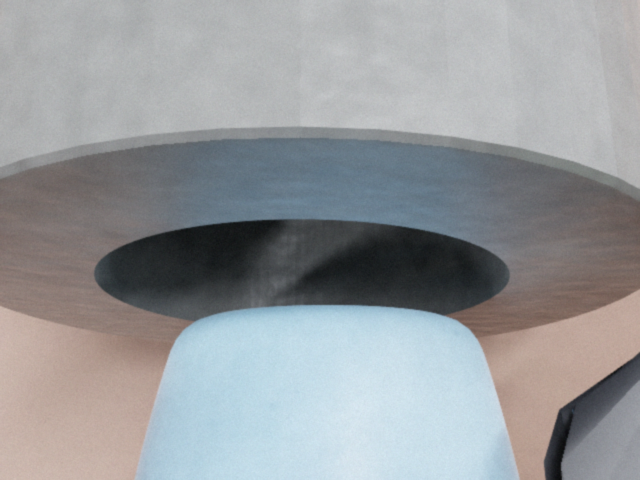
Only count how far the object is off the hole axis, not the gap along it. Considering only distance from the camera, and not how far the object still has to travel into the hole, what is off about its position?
It is too far from the camera
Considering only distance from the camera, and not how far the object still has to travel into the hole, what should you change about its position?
Move it closer to the camera
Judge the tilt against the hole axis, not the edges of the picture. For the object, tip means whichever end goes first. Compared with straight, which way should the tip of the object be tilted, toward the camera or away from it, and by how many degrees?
Away from the camera, 4.9°
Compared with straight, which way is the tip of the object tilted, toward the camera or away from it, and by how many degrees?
Toward the camera, 4.9°
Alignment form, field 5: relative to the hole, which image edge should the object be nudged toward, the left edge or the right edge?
Left edge
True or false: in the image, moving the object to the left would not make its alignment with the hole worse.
True
